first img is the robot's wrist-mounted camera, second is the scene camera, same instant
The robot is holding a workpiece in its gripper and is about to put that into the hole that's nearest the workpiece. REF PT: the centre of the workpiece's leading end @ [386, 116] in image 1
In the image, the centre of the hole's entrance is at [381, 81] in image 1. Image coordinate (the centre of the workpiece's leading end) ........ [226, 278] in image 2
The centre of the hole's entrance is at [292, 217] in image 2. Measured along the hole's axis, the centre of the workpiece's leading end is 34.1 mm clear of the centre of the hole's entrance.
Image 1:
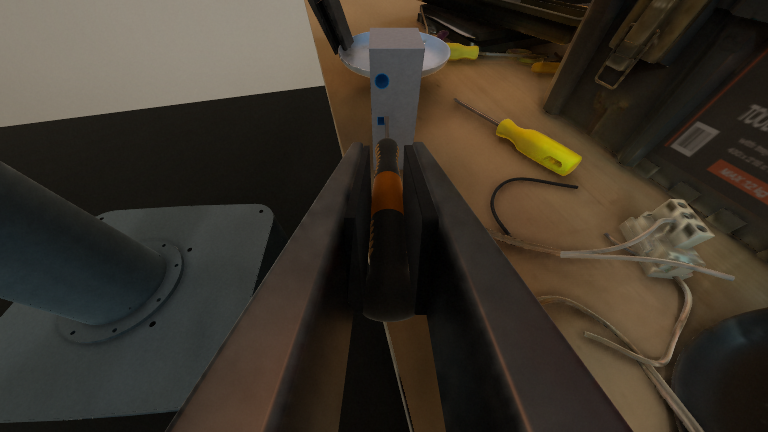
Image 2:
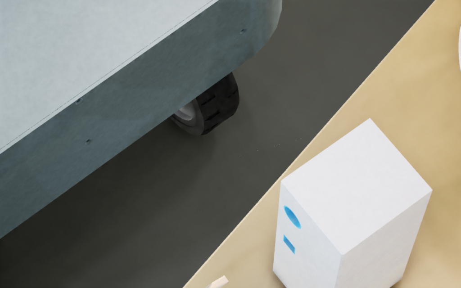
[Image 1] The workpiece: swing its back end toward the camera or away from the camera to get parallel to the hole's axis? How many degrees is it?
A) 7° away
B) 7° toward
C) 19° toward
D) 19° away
A

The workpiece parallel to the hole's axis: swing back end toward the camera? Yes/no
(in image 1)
No

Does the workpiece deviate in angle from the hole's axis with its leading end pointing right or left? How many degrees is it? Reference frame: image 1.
Right, 1°

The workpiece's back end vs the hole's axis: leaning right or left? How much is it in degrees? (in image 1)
Left, 1°

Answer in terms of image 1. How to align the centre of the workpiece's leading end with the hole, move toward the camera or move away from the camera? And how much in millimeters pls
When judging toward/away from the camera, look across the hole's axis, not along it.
Toward, 8 mm

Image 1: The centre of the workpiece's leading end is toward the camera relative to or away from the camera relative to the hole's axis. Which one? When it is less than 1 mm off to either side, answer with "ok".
Away
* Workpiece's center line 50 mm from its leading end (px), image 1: [387, 156]
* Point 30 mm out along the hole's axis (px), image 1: [382, 101]
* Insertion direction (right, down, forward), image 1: [-0.02, -0.79, 0.61]
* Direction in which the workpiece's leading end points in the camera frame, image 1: [0.00, -0.71, 0.70]
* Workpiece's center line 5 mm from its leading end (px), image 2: [216, 285]
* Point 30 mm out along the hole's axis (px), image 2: [231, 260]
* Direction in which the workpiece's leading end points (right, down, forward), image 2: [0.80, -0.48, 0.35]
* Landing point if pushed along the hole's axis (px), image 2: [295, 229]
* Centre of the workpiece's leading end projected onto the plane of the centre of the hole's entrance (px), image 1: [385, 92]
